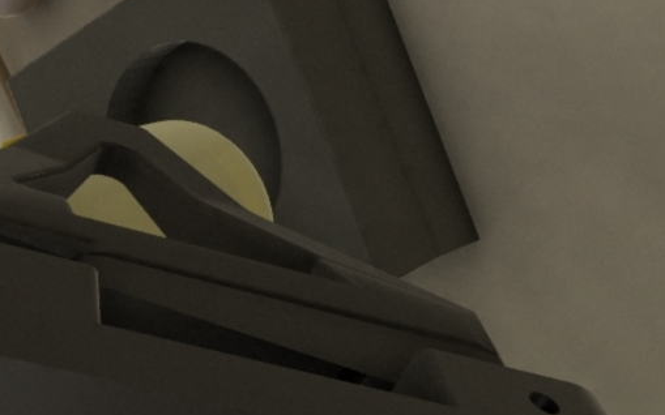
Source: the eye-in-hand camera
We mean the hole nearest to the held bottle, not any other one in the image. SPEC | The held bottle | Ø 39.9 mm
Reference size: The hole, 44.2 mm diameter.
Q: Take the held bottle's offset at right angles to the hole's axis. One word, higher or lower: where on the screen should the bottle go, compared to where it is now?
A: higher

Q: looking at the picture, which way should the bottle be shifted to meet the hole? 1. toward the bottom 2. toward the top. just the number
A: 2

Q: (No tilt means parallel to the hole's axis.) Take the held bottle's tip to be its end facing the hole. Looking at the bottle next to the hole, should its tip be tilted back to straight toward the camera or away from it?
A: Its tip should be tilted back toward the camera.
